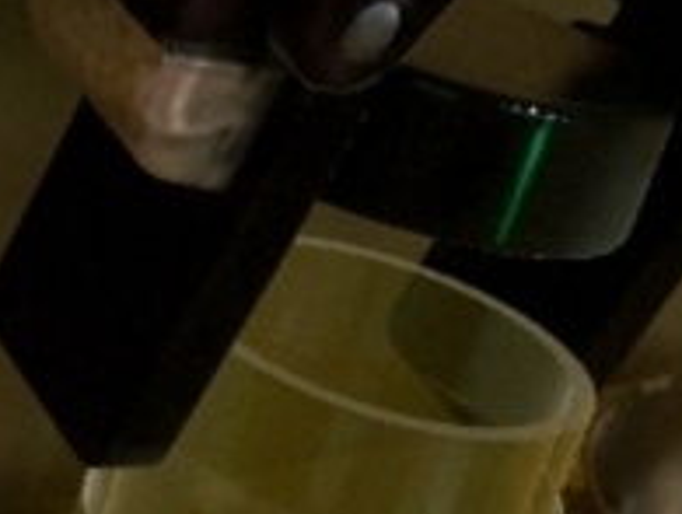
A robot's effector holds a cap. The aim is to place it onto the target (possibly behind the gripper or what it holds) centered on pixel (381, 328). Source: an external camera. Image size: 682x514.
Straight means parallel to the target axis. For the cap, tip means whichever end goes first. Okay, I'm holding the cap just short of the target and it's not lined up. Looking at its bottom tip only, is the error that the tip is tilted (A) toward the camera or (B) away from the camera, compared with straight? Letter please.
A
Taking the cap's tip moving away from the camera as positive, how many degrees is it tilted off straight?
-2°
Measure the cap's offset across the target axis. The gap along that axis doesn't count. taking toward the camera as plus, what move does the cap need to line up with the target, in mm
+5.8 mm
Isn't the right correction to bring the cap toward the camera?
Yes
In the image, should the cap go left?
No
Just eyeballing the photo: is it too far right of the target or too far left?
It's too far left.
